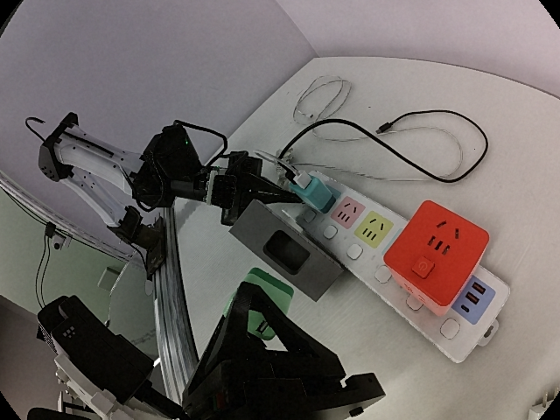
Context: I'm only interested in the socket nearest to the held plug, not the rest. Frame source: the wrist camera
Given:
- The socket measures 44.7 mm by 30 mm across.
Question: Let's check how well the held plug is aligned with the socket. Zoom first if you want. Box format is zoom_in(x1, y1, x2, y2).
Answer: zoom_in(190, 210, 350, 370)
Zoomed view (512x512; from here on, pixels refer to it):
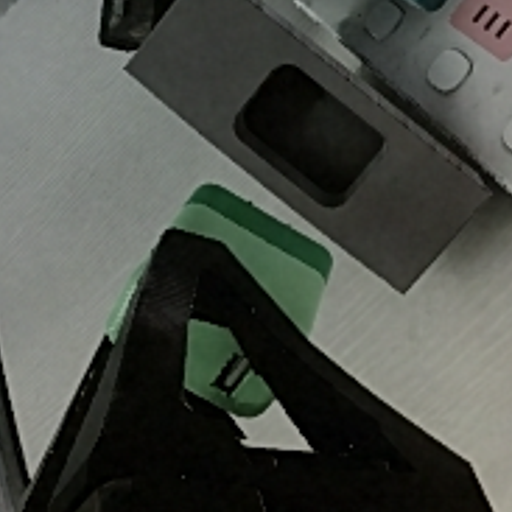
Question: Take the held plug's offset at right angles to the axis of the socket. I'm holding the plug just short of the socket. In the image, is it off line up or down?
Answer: down
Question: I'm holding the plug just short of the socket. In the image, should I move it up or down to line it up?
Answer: up
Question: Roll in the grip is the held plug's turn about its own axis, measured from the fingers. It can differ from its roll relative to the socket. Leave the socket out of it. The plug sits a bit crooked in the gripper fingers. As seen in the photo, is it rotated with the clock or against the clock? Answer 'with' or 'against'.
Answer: against
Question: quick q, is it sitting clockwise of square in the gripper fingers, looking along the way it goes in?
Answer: no
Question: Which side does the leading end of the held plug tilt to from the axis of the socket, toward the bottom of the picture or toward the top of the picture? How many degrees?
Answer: Up, 14°
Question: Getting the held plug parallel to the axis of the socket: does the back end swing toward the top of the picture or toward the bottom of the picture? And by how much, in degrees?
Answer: Up, 14°
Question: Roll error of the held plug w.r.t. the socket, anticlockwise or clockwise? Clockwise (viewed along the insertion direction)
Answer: Anticlockwise
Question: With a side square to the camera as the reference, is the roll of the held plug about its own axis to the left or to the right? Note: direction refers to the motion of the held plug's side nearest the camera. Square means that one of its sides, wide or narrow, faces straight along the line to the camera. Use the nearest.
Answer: Right
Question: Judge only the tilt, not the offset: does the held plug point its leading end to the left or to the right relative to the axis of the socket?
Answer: Right
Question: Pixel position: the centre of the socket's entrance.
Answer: (309, 137)
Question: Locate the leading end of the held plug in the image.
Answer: (266, 219)
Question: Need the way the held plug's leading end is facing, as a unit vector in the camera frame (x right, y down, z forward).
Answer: [0.22, -0.21, 0.95]
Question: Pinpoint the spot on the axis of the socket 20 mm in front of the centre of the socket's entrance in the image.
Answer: (303, 147)
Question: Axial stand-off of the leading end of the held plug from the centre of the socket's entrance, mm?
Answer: Unclear when looking along the axis: about 11 to 35 mm. A look from the side would settle it.
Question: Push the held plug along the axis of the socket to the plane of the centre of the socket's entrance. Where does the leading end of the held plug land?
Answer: (278, 196)
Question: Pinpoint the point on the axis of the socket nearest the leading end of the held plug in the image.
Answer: (301, 152)
